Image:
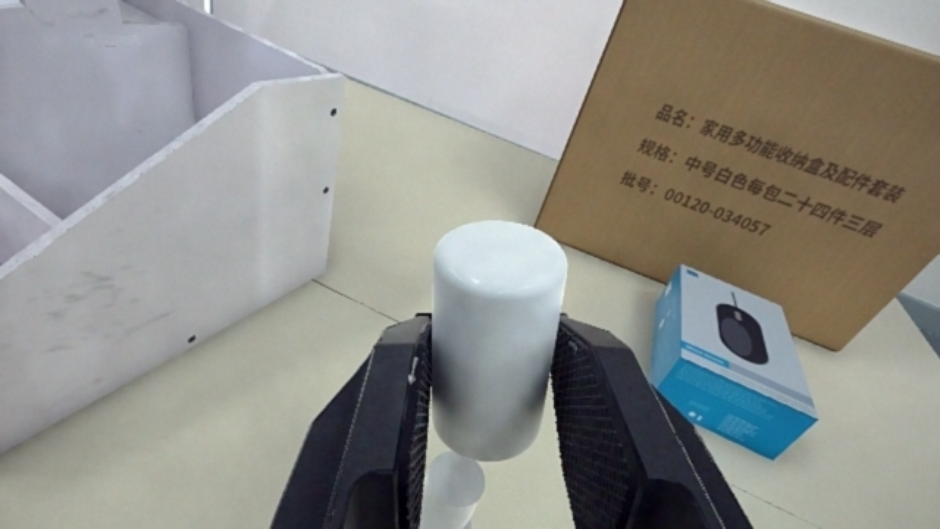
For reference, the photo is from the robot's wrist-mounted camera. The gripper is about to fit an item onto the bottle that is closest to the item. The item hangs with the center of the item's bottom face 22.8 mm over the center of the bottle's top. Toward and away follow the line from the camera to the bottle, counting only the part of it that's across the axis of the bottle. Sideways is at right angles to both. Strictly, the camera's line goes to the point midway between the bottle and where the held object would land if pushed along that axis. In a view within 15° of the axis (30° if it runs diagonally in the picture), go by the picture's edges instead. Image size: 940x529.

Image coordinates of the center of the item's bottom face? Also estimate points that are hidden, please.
(486, 413)
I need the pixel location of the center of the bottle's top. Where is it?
(457, 475)
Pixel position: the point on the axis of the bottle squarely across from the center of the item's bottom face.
(483, 419)
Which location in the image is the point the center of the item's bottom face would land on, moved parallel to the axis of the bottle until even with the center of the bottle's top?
(460, 470)
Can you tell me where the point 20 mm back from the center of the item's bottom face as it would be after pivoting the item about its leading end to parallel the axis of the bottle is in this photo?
(514, 351)
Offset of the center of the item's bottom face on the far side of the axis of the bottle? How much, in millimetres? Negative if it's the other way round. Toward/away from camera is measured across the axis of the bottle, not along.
1.7
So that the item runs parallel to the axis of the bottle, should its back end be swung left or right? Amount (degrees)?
12° right
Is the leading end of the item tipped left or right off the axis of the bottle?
Right
